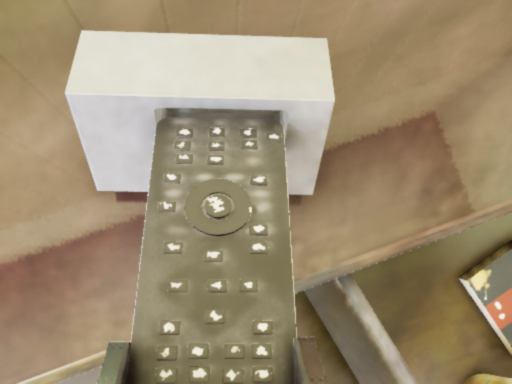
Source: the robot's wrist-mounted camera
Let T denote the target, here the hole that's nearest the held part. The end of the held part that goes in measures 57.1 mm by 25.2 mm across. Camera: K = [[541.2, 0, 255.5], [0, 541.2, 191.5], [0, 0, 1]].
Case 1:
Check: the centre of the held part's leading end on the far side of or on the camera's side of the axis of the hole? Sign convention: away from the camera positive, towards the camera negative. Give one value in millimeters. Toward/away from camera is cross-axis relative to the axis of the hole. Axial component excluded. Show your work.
Leading end at (220, 134), hole at (221, 130)
Gap along the axis ≈ 0.8 mm
Pushed straight in, it lands at (220, 132)
Its miss has a component of 2.7 px away from the camera
Scale that way ≈ 1.43 px/mm
Offset = 2.7 / 1.43 = 1.9 mm
So: 1.9

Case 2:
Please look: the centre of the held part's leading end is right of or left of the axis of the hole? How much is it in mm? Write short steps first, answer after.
Leading end at (220, 134), hole at (221, 130)
Gap along the axis ≈ 0.8 mm
Pushed straight in, it lands at (220, 132)
Its miss has a component of 1.2 px left
Scale that way ≈ 2.15 px/mm
Offset = 1.2 / 2.15 = 0.6 mm
So: Left, 0.6 mm

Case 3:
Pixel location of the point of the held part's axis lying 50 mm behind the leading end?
(218, 226)

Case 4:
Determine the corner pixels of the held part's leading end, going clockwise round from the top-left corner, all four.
(161, 115), (279, 118), (274, 150), (165, 148)

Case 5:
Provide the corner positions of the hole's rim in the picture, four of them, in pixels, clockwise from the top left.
(153, 107), (289, 110), (283, 150), (159, 148)

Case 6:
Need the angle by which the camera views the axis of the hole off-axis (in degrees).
48°

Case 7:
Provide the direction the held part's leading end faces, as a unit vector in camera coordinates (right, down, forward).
[-0.02, -0.82, 0.57]

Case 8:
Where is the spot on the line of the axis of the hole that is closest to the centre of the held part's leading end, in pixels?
(221, 131)
